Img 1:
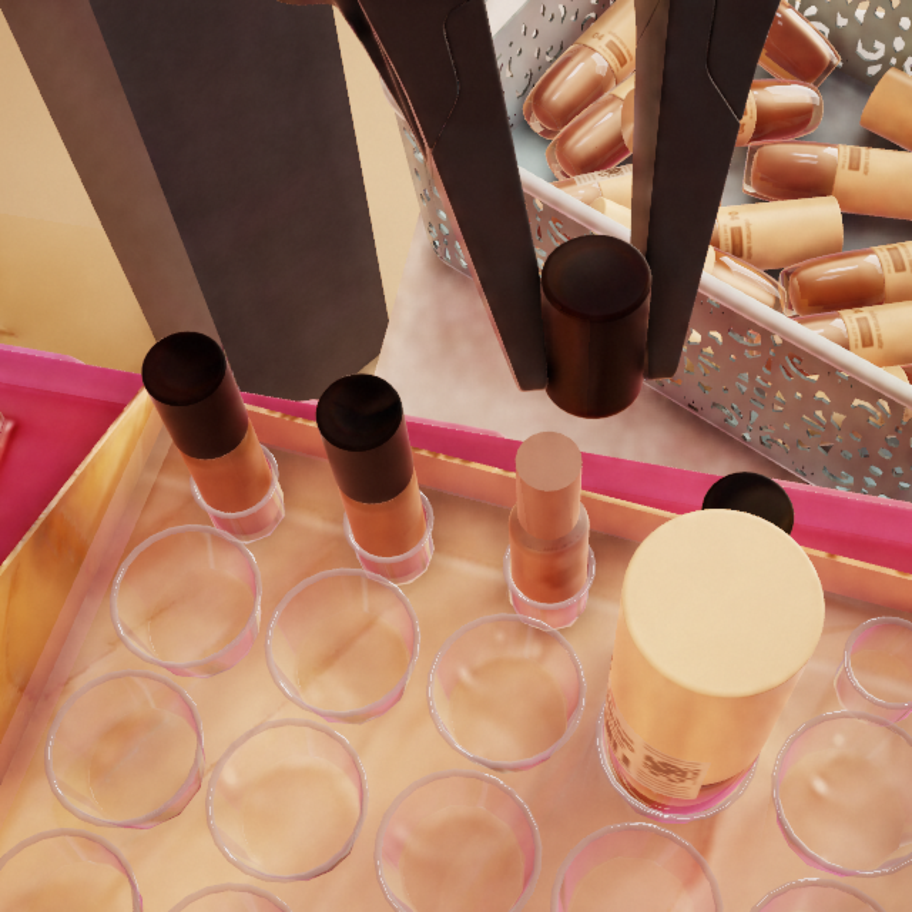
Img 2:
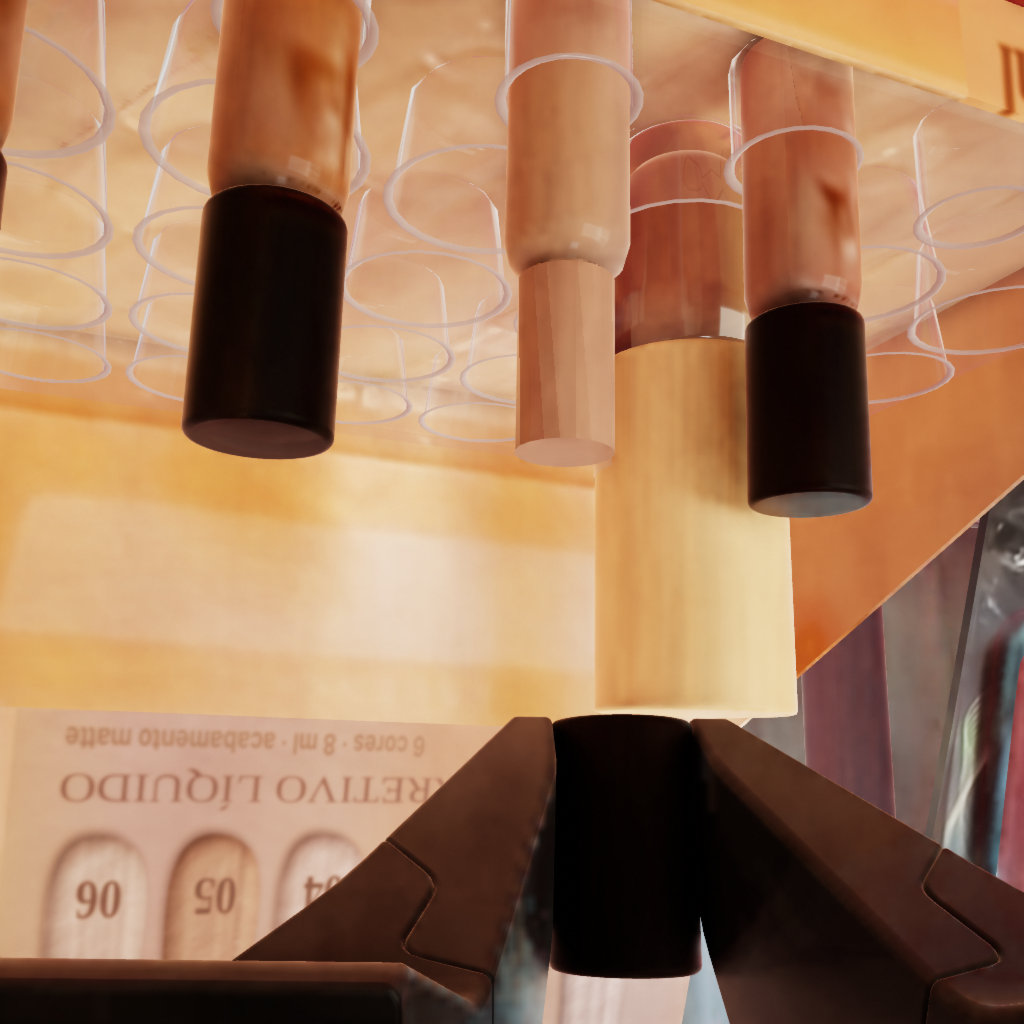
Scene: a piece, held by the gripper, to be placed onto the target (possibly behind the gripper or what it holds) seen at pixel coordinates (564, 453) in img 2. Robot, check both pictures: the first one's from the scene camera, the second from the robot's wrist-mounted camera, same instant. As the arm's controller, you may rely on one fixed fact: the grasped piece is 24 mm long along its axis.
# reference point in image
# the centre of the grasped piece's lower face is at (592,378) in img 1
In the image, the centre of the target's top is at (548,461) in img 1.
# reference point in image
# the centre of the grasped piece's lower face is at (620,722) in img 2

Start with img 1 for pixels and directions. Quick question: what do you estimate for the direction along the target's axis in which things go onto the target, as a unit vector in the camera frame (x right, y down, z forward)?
[0.05, 0.44, 0.90]
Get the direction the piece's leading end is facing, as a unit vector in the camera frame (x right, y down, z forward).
[0.05, 0.52, 0.85]
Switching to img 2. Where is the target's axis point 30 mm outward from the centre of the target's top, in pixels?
(561,732)
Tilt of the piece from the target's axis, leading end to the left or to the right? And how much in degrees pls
1 degree left
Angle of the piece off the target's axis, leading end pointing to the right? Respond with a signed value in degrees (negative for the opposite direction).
-1
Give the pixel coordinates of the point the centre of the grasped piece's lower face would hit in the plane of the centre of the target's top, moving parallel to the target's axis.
(619,457)
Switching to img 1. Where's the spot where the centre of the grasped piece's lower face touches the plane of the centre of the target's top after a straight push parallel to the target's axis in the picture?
(586,464)
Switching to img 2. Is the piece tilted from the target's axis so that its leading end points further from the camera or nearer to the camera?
further
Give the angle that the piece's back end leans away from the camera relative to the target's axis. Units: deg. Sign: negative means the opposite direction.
-5
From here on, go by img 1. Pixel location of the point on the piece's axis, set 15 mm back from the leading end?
(595,317)
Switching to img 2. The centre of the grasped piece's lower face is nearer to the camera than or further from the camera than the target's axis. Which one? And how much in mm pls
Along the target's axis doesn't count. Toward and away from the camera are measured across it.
1.8 mm further
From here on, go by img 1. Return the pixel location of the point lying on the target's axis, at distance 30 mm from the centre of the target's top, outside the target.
(549,370)
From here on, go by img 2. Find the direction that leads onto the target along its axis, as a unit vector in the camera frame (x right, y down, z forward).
[0.02, -0.97, 0.23]
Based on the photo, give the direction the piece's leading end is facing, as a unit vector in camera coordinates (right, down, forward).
[0.01, -0.95, 0.32]
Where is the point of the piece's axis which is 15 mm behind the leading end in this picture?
(624,875)
